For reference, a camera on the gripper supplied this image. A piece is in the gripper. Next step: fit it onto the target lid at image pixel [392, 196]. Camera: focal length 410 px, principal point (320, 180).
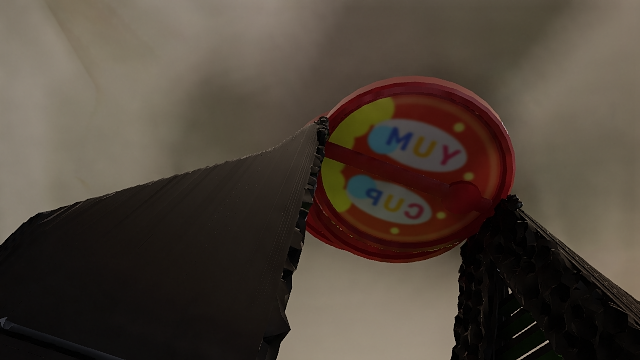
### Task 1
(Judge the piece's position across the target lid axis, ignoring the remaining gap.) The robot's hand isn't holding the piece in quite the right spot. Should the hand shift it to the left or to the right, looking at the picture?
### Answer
It should shift it to the left.

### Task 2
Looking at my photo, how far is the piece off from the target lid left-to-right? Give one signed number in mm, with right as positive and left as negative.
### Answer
+4 mm

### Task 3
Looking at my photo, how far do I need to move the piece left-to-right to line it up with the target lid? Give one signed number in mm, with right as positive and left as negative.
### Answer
-4 mm

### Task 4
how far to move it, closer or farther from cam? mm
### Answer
farther, 10 mm

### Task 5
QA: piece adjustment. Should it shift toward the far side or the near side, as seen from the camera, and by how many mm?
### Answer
Far side, 10 mm
